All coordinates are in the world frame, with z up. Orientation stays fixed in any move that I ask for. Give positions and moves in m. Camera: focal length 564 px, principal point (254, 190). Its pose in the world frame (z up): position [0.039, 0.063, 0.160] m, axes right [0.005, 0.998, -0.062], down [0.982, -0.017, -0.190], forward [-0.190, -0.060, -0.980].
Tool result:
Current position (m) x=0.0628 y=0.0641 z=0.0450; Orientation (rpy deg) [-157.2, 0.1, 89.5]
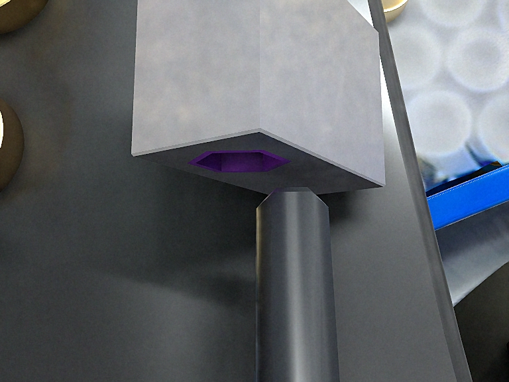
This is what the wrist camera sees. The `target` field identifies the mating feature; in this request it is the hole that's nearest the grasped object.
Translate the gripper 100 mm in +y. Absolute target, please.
x=0.0628 y=0.1641 z=0.0450
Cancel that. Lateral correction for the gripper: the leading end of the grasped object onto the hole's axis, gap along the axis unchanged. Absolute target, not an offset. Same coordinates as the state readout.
x=0.0627 y=0.0521 z=0.0523
